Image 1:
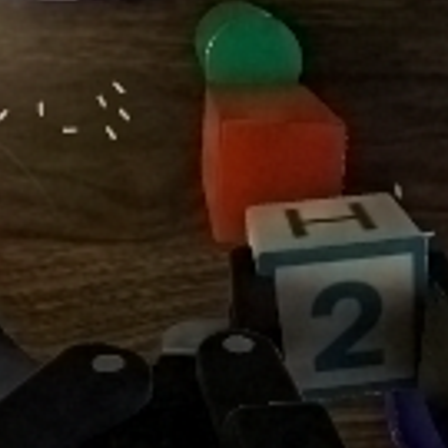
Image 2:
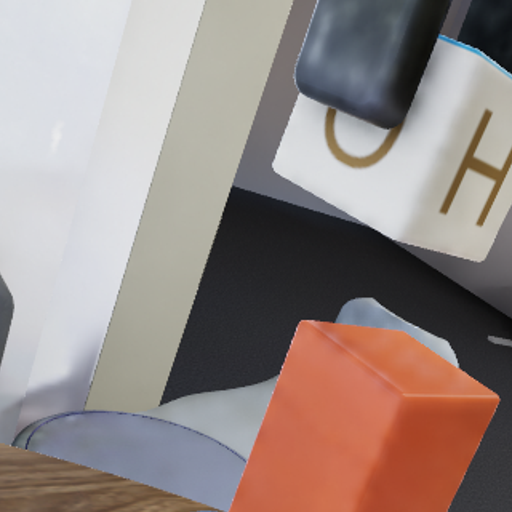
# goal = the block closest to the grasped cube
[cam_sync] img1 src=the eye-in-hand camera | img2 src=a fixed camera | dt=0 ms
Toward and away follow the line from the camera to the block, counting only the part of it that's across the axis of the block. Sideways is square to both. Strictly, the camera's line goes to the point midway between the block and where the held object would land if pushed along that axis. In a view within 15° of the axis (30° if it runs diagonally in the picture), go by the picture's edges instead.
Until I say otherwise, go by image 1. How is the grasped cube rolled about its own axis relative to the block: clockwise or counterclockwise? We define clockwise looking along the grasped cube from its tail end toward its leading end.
counterclockwise
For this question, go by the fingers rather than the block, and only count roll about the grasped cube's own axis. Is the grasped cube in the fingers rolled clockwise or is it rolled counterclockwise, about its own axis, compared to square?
counterclockwise
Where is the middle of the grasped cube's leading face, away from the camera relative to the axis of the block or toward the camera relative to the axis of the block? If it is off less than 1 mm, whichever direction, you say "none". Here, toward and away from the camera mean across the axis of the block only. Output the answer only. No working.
away
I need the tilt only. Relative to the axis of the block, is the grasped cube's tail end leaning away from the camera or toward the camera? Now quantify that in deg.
1.7° toward
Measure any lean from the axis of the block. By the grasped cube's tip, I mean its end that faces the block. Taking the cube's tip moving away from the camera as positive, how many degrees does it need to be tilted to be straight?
-1.7°
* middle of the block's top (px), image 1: (280, 184)
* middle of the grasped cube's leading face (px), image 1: (322, 267)
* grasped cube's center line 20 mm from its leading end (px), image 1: (337, 302)
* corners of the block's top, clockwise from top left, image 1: (219, 118), (349, 123), (338, 246), (213, 243)
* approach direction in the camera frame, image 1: [-0.05, -0.29, 0.96]
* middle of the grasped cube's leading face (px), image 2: (381, 219)
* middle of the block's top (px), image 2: (403, 357)
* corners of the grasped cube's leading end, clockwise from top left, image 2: (267, 168), (369, 201), (484, 265), (396, 242)
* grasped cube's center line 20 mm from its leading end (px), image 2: (427, 112)
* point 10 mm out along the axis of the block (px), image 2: (423, 309)
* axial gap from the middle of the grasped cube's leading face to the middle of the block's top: 21.8 mm
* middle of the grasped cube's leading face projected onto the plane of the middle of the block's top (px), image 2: (338, 327)
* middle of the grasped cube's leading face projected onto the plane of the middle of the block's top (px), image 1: (305, 234)
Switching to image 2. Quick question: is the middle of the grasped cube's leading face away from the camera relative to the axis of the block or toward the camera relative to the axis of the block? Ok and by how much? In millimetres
2.8 mm away
